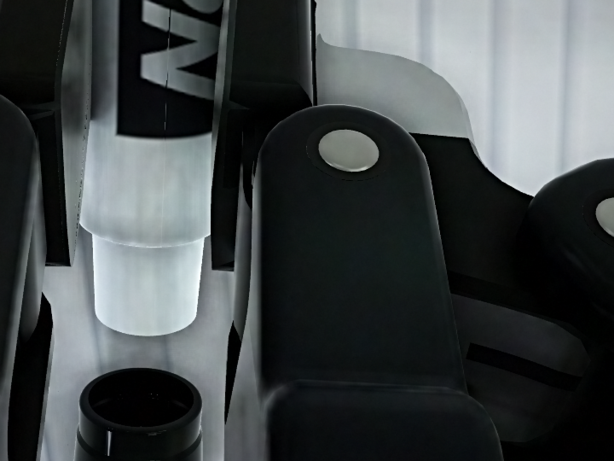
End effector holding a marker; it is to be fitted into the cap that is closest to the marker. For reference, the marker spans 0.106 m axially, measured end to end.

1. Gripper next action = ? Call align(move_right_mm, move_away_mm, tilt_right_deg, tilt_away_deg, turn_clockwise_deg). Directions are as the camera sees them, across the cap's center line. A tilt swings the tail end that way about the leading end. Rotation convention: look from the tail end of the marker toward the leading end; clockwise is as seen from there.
align(-0.2, 1.7, 0, 2, 0)
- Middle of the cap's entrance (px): (141, 397)
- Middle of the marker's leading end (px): (146, 309)
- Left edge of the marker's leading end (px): (94, 308)
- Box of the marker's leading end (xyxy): [94, 286, 197, 336]
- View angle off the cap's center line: 57 degrees
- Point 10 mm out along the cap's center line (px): (144, 327)
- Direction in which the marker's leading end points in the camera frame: [-0.06, 0.91, 0.40]
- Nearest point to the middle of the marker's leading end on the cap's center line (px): (145, 303)
